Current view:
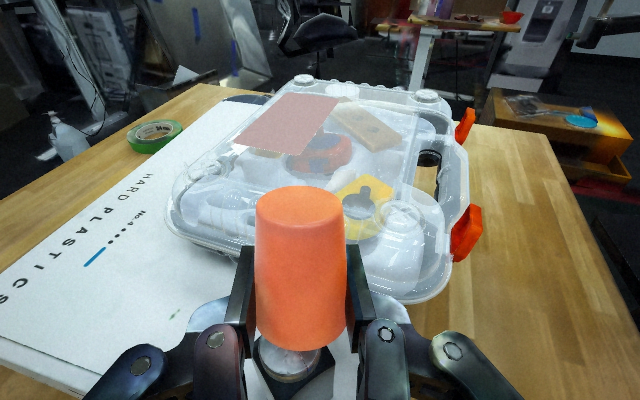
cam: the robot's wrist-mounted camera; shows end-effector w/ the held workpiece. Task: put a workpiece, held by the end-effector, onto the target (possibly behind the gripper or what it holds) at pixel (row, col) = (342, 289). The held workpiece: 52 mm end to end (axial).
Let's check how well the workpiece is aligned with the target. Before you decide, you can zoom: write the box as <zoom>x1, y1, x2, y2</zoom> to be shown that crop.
<zoom>170, 130, 440, 400</zoom>
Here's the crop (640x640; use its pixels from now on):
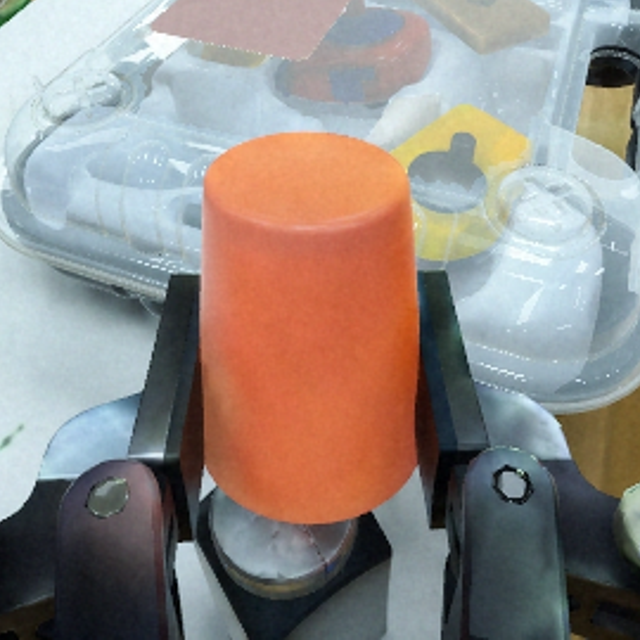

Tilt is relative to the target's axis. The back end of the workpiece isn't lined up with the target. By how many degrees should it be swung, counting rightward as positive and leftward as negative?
-2.6°

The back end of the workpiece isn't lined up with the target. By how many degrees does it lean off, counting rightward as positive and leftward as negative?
+2.6°

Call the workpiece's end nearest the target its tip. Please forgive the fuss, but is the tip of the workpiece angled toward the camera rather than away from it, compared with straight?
Yes

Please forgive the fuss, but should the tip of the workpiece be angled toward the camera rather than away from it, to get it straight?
No

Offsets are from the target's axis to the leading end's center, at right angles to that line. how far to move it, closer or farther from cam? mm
closer, 1.0 mm

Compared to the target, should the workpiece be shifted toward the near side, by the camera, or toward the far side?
Toward the near side, 1.0 mm.

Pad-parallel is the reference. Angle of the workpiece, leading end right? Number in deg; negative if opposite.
0.6

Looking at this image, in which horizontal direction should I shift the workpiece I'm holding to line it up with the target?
To the left.

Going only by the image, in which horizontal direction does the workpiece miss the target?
Rightward

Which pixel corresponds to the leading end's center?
[312, 424]

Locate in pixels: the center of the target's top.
[282, 503]

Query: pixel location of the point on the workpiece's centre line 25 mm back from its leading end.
[309, 316]

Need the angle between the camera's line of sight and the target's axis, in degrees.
22.8°

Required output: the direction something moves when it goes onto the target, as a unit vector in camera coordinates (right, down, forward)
[-0.01, 0.74, 0.67]

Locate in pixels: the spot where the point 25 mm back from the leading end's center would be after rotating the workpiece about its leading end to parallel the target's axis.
[306, 345]

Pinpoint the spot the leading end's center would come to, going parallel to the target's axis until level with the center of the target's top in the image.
[316, 492]

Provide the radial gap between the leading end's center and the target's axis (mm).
7.3 mm

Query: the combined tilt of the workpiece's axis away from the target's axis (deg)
14.0°
